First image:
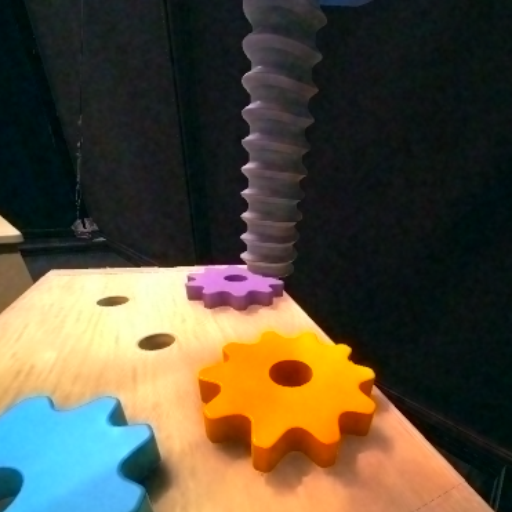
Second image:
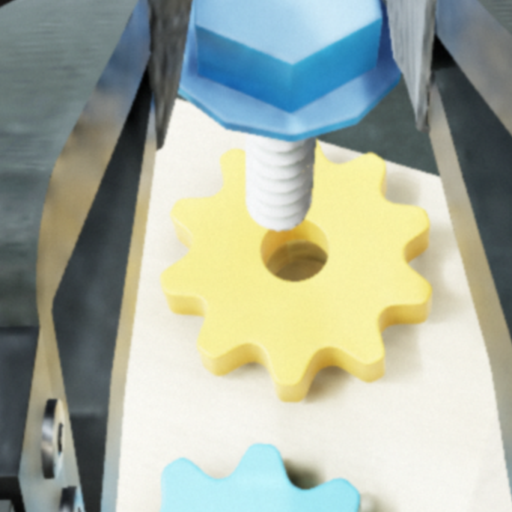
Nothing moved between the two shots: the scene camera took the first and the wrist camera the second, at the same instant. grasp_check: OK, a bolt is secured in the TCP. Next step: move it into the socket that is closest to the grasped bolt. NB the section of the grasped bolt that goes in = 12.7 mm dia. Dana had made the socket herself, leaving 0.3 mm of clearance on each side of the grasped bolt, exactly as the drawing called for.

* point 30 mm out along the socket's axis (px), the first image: (296, 278)
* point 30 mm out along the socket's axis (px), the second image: (282, 170)
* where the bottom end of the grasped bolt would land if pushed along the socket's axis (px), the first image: (269, 382)
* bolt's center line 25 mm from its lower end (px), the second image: (281, 120)
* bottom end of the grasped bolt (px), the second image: (279, 201)
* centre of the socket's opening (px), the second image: (294, 249)

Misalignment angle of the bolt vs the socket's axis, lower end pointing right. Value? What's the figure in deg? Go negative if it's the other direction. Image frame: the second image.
-5

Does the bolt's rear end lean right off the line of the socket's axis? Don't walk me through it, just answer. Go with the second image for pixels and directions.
yes

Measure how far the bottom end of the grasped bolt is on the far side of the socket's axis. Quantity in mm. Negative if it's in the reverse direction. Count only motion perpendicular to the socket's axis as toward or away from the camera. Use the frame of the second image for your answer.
-7.9

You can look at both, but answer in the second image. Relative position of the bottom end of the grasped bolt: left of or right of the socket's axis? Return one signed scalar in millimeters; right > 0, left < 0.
-1.5

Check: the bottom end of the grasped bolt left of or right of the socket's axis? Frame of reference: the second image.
left
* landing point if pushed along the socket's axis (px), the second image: (293, 287)
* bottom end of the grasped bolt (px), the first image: (270, 269)
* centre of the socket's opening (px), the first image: (291, 372)
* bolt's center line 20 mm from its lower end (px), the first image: (278, 168)

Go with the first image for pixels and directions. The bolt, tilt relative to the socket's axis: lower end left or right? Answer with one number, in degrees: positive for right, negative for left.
-4

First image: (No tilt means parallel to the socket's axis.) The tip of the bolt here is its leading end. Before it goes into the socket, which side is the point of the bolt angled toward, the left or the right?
It's angled toward the left.
